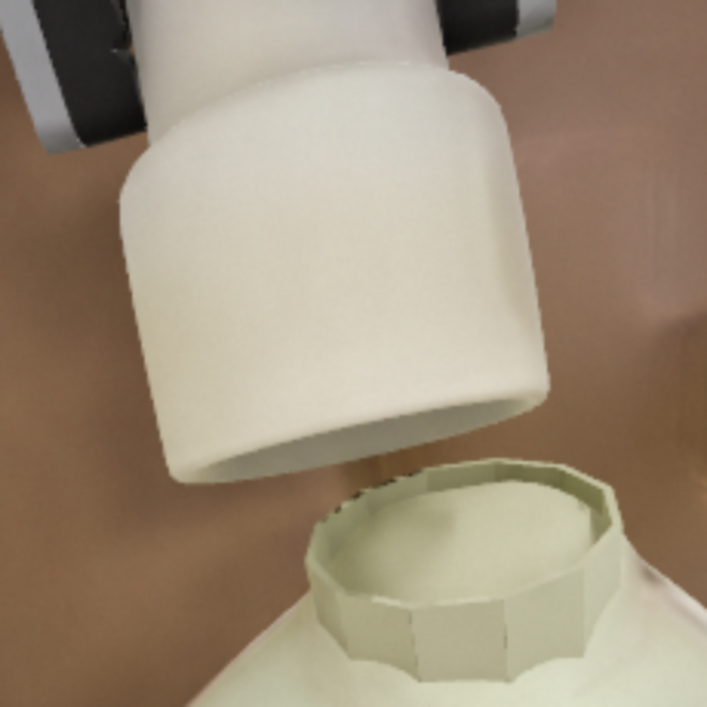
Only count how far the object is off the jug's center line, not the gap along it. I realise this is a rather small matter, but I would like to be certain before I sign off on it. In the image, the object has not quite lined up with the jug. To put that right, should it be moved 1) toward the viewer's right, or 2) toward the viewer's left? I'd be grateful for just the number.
1
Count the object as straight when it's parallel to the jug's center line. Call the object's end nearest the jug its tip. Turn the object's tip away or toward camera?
away
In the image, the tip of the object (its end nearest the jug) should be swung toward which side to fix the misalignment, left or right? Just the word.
left
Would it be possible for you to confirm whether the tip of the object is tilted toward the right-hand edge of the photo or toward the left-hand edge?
It is tilted toward the right-hand edge.
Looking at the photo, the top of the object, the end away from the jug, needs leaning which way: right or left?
right
